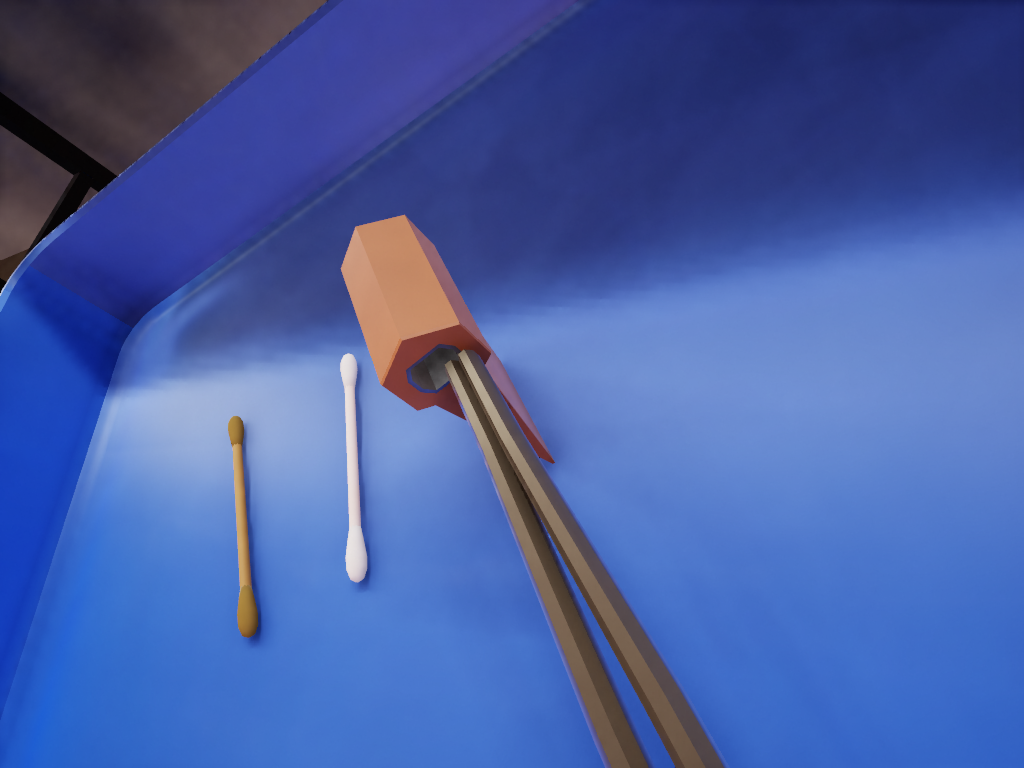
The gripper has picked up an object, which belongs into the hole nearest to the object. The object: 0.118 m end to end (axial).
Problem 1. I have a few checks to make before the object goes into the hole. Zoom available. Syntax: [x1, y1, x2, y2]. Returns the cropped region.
[320, 260, 600, 540]
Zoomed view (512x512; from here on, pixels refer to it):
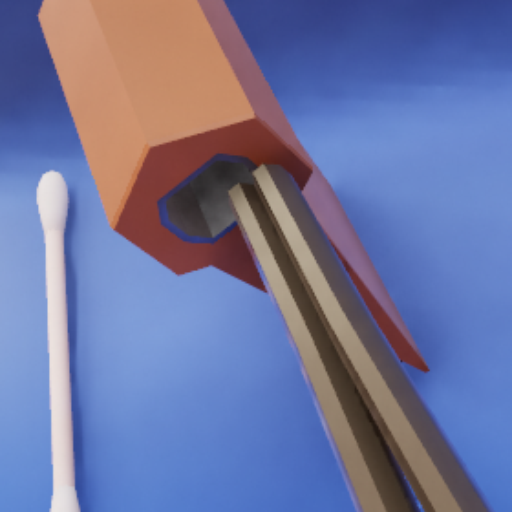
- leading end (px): (260, 189)
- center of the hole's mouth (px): (215, 200)
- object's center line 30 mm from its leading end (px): (394, 458)
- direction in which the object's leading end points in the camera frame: [-0.38, -0.68, 0.63]
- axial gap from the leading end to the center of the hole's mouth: 1.0 mm
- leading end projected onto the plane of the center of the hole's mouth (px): (257, 182)

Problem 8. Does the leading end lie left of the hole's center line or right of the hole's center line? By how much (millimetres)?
right, 4.1 mm

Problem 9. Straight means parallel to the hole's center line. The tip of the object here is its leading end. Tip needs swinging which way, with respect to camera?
Away from the camera.

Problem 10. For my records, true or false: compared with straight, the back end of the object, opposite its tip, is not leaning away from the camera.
False
